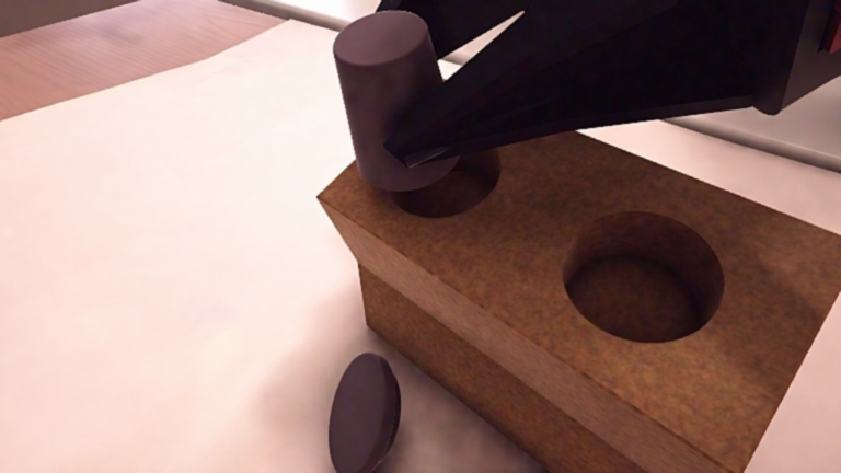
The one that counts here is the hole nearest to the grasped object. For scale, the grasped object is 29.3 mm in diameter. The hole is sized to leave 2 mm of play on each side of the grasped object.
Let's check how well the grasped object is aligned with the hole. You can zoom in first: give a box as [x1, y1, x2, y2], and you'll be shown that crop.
[310, 0, 630, 320]
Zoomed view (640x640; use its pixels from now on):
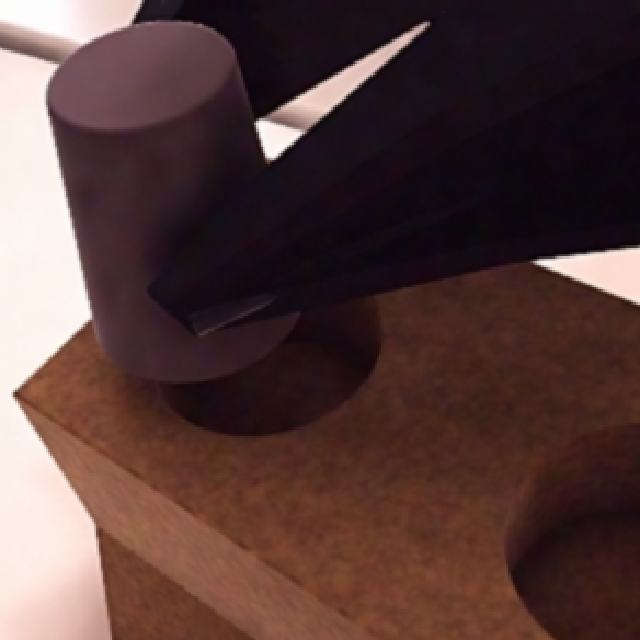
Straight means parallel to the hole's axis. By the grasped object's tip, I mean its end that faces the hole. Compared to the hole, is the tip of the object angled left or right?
Left.
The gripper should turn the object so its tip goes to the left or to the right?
So the tip goes to the right.
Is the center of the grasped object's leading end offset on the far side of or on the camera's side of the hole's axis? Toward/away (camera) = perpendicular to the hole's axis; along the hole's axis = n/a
Far side
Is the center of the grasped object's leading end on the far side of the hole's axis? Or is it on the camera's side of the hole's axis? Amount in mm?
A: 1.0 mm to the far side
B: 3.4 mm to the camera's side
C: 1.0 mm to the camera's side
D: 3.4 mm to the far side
D
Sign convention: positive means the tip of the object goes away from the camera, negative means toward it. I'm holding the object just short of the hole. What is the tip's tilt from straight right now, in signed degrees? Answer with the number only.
-2
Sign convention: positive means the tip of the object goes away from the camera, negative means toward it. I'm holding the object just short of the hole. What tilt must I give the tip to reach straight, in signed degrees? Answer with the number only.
2
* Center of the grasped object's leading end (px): (197, 302)
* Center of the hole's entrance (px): (264, 339)
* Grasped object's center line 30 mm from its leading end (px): (148, 110)
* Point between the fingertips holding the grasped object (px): (127, 249)
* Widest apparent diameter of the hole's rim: 236 px
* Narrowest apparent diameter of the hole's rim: 175 px
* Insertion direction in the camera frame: [0.22, 0.54, 0.81]
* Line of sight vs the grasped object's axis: 48 degrees
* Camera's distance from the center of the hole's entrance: 14.1 cm
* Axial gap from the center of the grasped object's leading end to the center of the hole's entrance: 7.7 mm
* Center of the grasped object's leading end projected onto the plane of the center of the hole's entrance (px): (209, 338)
